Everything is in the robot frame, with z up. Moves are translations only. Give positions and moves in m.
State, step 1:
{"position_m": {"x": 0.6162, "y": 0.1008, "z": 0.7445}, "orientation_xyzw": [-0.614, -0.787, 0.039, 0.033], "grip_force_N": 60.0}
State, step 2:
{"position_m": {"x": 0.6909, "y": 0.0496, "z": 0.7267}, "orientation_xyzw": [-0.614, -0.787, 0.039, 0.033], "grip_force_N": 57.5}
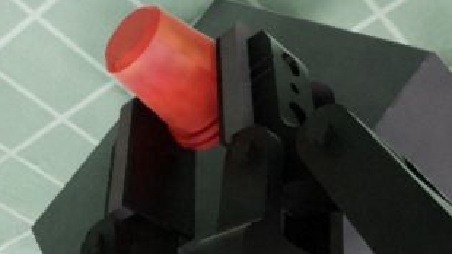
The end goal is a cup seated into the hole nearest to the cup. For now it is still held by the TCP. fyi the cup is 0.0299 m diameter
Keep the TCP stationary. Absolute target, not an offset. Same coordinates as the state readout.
{"x": 0.6909, "y": 0.0496, "z": 0.7267}
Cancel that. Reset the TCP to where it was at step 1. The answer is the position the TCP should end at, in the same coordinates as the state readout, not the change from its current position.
{"x": 0.6162, "y": 0.1008, "z": 0.7445}
